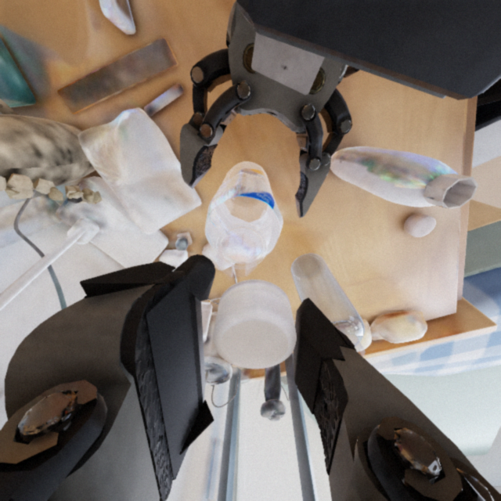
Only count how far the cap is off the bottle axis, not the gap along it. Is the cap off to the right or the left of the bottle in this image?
The right

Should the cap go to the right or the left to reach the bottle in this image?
The left

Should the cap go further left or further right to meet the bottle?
left

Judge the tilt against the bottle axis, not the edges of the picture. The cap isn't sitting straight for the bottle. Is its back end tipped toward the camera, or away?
Toward

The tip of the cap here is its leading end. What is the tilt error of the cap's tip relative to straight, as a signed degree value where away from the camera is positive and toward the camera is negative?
+5°
